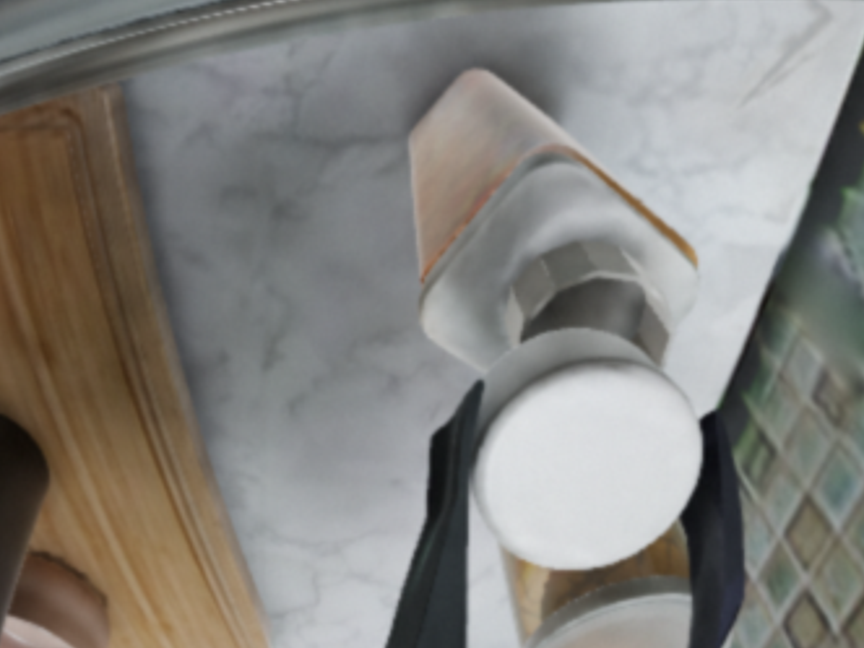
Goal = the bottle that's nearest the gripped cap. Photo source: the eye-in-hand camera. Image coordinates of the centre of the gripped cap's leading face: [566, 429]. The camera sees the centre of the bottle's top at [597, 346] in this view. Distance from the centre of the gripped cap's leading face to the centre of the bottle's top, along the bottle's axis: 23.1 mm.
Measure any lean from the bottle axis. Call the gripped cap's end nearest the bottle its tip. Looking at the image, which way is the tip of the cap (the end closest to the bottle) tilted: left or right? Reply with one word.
left
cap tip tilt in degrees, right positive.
-5
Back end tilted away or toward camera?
toward
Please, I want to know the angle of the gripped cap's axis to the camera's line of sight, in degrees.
29°
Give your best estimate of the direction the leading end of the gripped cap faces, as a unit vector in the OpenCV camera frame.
[-0.26, -0.37, 0.89]
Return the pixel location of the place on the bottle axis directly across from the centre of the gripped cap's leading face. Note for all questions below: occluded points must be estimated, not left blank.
[628, 405]
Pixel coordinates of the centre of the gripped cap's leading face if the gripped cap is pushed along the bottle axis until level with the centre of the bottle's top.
[543, 366]
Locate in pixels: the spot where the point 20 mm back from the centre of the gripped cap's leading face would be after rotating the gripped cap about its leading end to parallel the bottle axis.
[592, 496]
